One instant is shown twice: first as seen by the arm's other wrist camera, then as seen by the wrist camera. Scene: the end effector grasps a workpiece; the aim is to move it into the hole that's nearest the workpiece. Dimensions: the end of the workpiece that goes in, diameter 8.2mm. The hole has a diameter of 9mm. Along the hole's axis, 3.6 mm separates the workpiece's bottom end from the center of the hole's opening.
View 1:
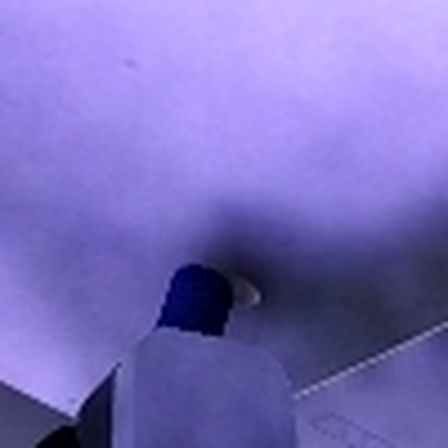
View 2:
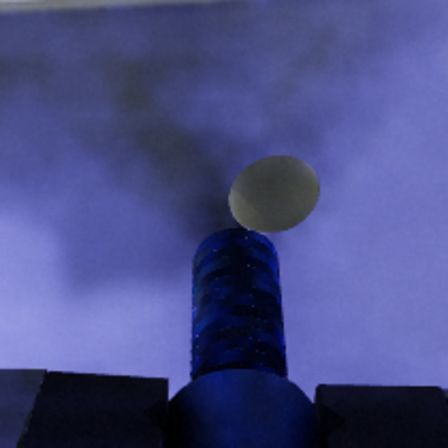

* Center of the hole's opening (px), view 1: x=225, y=288
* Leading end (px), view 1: x=203, y=286
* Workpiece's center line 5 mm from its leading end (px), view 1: x=193, y=317
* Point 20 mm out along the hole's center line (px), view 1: x=176, y=429
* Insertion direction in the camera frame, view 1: [0.32, -0.75, 0.58]
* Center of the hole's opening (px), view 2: x=274, y=195
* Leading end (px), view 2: x=235, y=258
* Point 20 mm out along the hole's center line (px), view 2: x=330, y=339
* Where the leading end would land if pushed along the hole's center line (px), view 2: x=228, y=234
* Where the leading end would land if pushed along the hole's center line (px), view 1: x=212, y=262

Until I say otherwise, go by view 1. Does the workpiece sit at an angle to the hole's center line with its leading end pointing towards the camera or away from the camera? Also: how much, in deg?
Away, 11°

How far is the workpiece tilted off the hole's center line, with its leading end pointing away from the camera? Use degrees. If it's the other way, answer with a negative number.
11

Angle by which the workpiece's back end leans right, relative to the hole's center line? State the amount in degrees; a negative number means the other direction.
2

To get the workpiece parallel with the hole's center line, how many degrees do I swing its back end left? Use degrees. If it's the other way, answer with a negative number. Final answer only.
2

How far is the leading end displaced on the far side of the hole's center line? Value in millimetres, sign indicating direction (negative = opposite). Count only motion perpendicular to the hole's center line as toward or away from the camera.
-5.6

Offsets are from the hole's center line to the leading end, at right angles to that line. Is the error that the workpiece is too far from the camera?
No

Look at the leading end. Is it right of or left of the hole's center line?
Left

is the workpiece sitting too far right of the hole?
no
